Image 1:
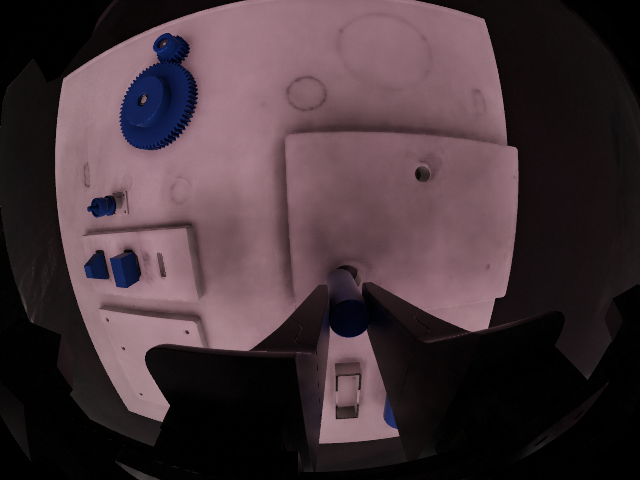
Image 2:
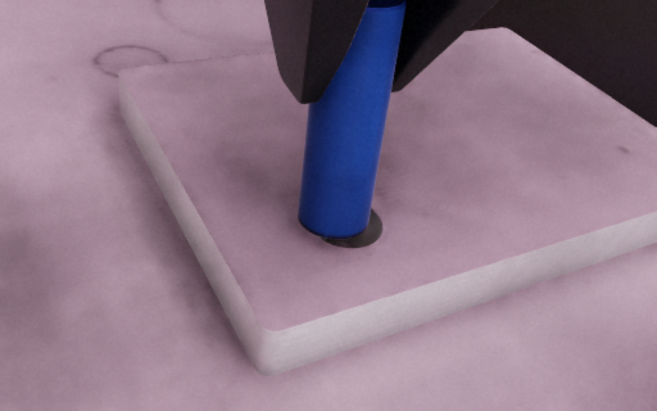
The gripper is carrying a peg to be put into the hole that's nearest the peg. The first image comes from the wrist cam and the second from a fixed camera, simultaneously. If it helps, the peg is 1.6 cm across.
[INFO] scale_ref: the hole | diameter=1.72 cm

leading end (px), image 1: (339, 282)
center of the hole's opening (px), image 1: (345, 279)
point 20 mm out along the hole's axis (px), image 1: (349, 294)
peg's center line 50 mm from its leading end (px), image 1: (350, 319)
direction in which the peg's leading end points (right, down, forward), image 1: [-0.01, -0.12, 0.99]
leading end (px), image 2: (332, 219)
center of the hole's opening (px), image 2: (345, 221)
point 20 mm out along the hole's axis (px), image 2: (360, 150)
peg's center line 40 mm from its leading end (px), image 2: (356, 48)
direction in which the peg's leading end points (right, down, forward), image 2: [-0.11, 0.83, 0.55]
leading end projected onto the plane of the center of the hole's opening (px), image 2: (331, 227)
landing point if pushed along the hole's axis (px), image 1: (338, 280)
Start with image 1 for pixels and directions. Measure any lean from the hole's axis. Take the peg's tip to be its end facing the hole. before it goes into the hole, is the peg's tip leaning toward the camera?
no
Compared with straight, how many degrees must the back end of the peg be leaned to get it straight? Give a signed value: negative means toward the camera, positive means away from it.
+6°
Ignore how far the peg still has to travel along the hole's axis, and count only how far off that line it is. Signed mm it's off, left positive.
4.0 mm
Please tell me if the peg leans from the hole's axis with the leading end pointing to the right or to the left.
left
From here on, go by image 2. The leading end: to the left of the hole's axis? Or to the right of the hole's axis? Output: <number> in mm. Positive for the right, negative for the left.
-2.9
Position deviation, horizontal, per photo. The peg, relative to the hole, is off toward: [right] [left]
Left
